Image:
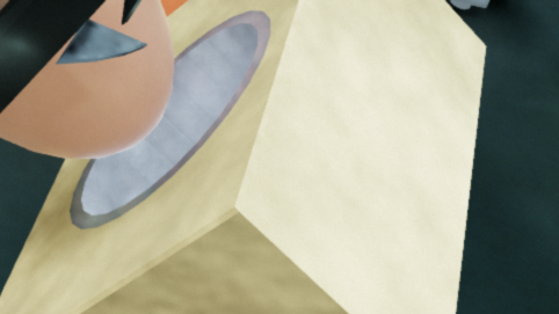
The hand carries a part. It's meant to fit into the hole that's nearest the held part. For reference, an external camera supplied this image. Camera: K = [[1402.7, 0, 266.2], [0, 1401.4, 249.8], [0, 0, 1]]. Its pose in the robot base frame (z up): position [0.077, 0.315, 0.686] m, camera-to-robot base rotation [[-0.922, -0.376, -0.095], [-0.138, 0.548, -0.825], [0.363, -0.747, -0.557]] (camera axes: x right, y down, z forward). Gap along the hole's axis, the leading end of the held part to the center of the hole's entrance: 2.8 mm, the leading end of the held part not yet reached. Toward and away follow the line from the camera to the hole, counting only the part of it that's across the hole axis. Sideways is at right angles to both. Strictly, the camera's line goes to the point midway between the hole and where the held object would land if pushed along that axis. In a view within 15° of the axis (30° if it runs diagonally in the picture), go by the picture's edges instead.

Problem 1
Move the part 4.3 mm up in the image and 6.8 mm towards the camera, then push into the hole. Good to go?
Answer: No. That move goes the wrong way. Swing the part's back end 3° down in the image, pivoting on its leading end. Move the part 4.3 mm up in the image and 6.8 mm away from the camera. Then guide it straight in.
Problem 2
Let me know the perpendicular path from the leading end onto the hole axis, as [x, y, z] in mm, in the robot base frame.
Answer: [0.3, -8.0, 0.6]
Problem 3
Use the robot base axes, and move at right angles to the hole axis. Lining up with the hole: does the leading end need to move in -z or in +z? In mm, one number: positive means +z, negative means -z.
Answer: 0.6
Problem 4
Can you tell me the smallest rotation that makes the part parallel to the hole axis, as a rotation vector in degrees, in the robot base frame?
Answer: [0, 3, 0]
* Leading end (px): [146, 132]
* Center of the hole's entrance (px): [167, 117]
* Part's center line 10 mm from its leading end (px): [104, 89]
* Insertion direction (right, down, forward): [0.68, 0.63, 0.38]
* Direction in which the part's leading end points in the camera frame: [0.63, 0.66, 0.40]
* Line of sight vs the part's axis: 73°
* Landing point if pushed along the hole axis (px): [158, 143]
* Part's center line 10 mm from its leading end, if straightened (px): [102, 91]
